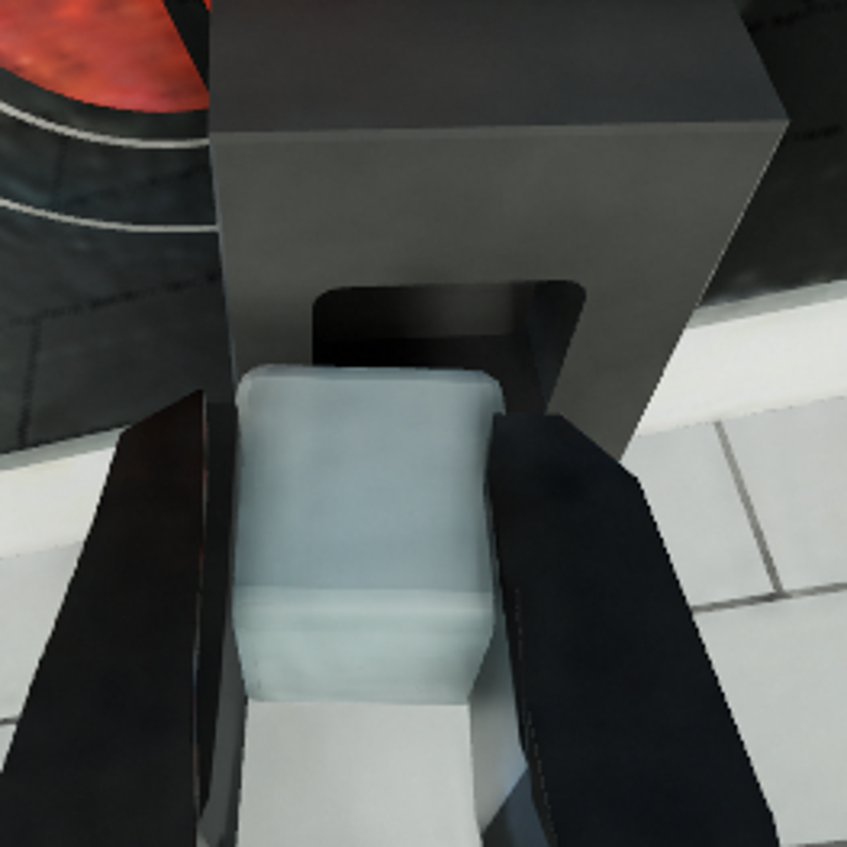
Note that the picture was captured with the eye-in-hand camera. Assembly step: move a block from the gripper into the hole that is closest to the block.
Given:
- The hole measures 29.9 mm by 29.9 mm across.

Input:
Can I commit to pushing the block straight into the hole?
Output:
Not yet. Swing the block's tail end 5° right, pivoting on its leading end. Shift the block 9 mm right and 11 mm away from the camera. Then slide it straight in.
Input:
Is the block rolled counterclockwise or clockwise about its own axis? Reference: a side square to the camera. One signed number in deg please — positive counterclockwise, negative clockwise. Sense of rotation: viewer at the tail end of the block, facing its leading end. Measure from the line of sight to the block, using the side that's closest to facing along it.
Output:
-2
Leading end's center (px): [366, 426]
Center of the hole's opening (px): [439, 364]
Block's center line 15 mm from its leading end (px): [365, 565]
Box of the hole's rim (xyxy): [311, 279, 592, 435]
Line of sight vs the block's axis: 59°
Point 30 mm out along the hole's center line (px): [475, 610]
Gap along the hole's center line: 14 mm
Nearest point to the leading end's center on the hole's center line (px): [454, 466]
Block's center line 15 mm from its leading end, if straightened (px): [379, 564]
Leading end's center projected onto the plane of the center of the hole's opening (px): [356, 319]
